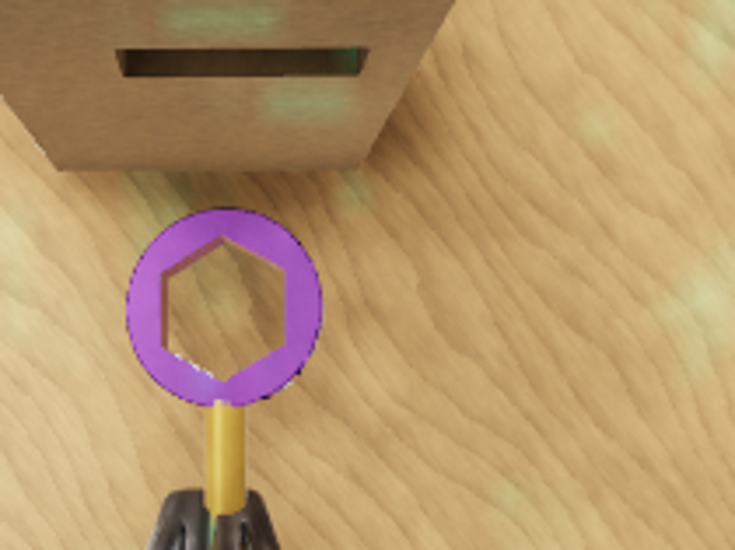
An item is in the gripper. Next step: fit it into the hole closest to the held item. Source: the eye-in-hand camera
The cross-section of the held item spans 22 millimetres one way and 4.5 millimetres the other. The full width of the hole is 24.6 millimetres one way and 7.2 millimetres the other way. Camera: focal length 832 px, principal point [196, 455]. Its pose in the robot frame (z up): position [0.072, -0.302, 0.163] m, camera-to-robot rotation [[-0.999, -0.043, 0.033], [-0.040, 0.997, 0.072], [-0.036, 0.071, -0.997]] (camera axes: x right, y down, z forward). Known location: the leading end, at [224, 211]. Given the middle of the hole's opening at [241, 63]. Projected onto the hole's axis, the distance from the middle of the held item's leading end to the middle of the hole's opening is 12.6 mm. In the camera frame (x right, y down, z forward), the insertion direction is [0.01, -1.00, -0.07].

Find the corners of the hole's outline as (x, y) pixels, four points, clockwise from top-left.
[113, 49], [371, 47], [359, 76], [122, 77]
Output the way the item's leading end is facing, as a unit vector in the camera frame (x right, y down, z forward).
[0.00, -1.00, -0.06]
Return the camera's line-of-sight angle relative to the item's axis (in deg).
77°
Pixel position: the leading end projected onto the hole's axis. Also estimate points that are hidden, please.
[240, 191]
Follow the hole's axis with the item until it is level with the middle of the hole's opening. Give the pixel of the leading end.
[225, 96]
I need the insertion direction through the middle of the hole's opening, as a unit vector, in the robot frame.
[0.03, -1.00, 0.00]
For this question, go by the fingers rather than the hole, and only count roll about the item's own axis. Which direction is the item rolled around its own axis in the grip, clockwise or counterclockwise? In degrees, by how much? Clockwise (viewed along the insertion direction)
counterclockwise, 7°
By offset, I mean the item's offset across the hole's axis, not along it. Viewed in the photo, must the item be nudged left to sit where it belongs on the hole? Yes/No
No
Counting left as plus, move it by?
-1.6 mm
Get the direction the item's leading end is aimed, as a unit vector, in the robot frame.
[0.04, -1.00, -0.01]
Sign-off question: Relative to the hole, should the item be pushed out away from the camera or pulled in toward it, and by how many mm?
In toward the camera, 9.2 mm
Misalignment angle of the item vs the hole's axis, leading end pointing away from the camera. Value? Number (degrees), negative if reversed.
1
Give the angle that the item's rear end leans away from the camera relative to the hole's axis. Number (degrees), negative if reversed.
-1
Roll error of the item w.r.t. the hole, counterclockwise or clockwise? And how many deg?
counterclockwise, 8°
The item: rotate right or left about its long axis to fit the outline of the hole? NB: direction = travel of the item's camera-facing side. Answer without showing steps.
right
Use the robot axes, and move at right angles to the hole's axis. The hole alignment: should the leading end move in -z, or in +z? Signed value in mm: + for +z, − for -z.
9.2
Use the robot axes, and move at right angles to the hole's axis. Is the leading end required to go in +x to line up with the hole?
no
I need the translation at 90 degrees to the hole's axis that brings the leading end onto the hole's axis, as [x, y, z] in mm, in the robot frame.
[-1.6, -0.1, 9.2]
